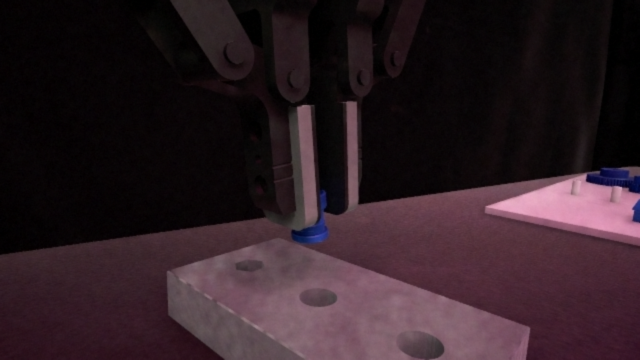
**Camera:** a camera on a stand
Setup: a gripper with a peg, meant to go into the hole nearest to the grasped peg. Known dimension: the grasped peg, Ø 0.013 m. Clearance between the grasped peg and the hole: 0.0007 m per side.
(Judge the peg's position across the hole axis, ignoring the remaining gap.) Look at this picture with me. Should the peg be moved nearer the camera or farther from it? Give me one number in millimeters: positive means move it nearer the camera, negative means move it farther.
-5.6 mm
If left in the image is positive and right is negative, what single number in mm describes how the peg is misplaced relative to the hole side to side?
+3.6 mm
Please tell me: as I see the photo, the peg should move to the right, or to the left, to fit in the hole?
To the right
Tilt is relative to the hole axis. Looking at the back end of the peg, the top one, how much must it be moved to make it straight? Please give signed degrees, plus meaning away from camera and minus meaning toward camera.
+3.8°
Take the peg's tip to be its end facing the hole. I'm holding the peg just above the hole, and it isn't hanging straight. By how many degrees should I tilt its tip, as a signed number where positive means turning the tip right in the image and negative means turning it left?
-5.4°
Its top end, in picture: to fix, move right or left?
right
